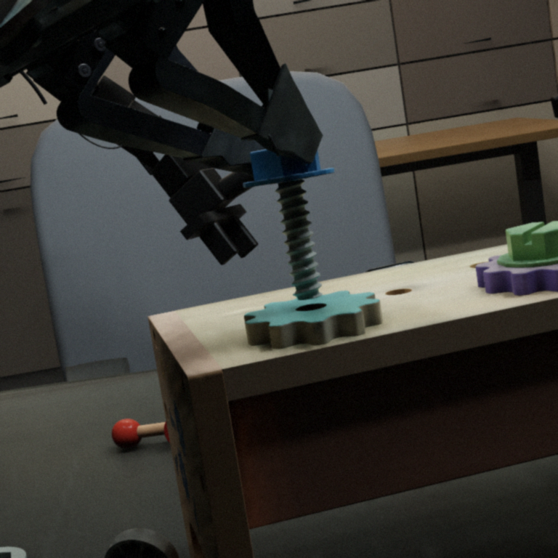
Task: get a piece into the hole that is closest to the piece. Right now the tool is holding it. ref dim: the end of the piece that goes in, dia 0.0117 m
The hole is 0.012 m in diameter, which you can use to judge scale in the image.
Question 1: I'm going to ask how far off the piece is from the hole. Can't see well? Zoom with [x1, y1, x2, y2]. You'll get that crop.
[250, 180, 390, 320]
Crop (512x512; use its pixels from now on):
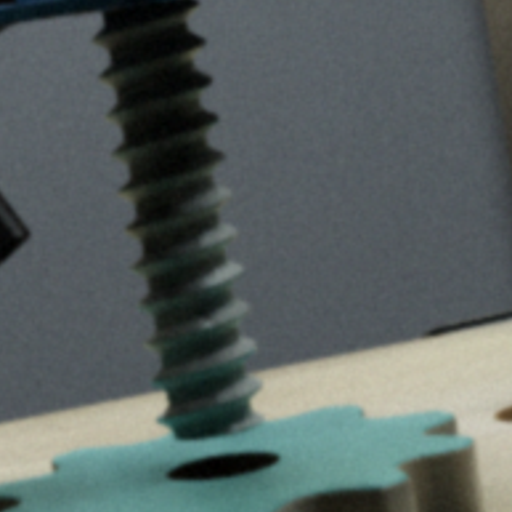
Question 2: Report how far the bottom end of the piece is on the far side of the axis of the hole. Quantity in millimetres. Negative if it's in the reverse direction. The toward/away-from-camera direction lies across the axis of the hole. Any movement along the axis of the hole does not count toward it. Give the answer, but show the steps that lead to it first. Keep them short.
Leading end at x=216, y=432, hole at x=223, y=466
Gap along the axis ≈ 3.3 mm
Pushed straight in, it lands at x=221, y=462
Its miss has a component of 3.4 px to the far side
Scale that way ≈ 1.92 px/mm
Offset = 3.4 / 1.92 = 1.8 mm
Answer: +1.8
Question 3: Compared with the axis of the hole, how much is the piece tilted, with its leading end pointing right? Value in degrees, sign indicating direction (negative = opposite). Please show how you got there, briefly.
Leading end at x=216, y=432
30 mm back along its center line: x=169, y=149
If it were straight, that would be at x=172, y=151
The difference has a component of 2.7 px left
At about 9.6 px/mm, that's 2.7 / 9.6 = 0.3 mm
Its back end leans asin(0.3 / 30) = 1° that way, so its leading end points right
Answer: +1
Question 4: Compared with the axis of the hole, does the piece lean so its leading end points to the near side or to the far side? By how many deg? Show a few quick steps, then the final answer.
If it were straight, the piece would be seen about 79° from end-on
It's seen about 83° from end-on
Its back end leans 83 - 79 = 4° to the far side, so its leading end points to the near side
Answer: 4° to the near side
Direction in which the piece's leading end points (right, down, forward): [0.17, 0.98, 0.09]
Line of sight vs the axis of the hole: 78°
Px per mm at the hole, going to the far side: 1.9
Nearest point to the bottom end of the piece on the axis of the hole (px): x=218, y=435
